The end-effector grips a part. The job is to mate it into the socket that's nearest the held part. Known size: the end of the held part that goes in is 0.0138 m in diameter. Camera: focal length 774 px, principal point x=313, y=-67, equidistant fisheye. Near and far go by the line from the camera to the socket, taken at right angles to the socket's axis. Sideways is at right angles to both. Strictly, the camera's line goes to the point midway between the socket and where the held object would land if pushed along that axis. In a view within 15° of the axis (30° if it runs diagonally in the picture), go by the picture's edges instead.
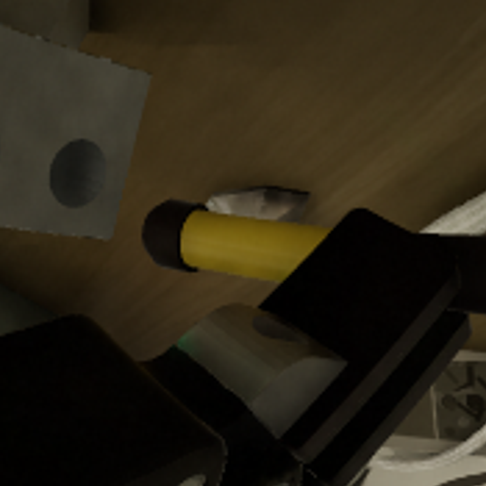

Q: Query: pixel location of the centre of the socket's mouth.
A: x=78, y=173
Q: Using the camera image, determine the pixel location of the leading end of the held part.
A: x=156, y=230
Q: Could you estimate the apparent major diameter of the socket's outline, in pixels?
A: 70 px
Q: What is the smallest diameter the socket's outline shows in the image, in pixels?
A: 56 px
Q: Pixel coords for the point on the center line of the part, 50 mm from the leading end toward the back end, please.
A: x=405, y=267
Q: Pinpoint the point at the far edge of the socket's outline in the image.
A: x=103, y=184
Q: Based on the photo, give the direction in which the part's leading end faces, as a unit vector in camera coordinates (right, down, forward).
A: [-0.92, 0.03, 0.39]
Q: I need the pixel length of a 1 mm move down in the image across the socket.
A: 4.6
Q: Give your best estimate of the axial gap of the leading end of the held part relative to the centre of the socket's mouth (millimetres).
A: 22.8 mm
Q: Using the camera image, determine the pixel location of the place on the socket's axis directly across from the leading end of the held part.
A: x=147, y=201
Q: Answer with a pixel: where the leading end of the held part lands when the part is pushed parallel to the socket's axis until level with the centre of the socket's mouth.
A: x=87, y=201
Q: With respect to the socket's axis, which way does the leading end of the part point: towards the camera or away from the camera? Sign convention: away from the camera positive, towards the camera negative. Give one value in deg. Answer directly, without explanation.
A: -11
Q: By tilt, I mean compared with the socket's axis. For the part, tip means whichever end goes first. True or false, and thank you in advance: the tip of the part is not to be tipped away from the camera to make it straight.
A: False
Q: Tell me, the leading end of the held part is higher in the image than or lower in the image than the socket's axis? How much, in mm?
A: lower, 4.8 mm
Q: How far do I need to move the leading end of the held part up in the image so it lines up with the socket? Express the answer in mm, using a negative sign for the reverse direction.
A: 4.8
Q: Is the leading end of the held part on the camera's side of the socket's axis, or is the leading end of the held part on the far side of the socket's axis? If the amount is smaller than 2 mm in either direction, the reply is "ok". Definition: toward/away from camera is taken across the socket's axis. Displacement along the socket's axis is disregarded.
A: far side
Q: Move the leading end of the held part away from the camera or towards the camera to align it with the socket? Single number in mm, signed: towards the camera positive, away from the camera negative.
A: 5.1
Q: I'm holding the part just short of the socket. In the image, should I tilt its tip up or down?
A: Up
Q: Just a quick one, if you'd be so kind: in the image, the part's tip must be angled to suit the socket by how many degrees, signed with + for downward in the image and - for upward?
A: -10°
